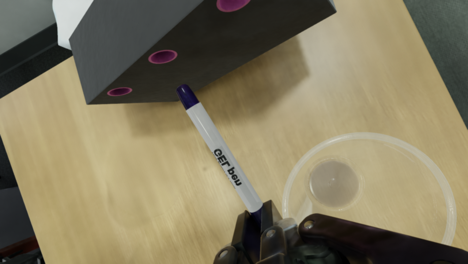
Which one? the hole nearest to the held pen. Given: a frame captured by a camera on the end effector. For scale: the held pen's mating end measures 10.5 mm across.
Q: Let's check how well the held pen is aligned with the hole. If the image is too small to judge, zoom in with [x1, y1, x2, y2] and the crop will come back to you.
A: [120, 40, 250, 170]
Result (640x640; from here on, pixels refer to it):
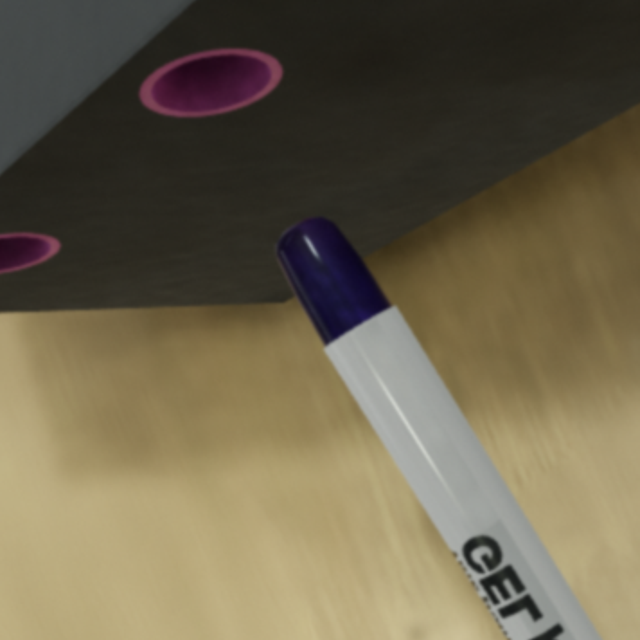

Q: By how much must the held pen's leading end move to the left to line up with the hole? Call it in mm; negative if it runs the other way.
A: 5

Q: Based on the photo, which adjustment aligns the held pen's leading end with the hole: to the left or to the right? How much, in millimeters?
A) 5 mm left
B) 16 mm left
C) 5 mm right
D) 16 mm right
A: A

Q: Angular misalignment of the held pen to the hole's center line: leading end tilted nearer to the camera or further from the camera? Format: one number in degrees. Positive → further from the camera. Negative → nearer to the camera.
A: -8

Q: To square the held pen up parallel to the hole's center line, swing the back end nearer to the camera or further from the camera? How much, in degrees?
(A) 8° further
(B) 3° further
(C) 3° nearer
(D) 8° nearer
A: D

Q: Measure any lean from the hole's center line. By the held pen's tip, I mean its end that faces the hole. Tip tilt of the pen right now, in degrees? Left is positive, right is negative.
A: +16°

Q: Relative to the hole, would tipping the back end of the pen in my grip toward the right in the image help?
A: No

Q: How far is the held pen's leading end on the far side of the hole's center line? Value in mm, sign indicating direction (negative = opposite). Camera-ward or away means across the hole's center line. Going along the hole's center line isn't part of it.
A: 2

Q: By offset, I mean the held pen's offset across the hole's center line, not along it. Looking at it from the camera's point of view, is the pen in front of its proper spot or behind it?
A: behind

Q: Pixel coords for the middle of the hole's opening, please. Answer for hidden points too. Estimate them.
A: [212, 84]

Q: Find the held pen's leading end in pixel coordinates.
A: [296, 225]

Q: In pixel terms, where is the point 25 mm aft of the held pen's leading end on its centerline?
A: [404, 400]

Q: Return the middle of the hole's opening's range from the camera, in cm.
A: 14.6 cm

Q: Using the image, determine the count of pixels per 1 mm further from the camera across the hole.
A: 3.7

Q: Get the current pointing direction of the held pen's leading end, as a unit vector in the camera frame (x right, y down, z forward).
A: [-0.51, -0.85, -0.14]

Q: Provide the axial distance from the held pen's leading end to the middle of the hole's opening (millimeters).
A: 19 mm

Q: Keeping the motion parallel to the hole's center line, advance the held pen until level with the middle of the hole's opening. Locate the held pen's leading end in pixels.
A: [253, 81]
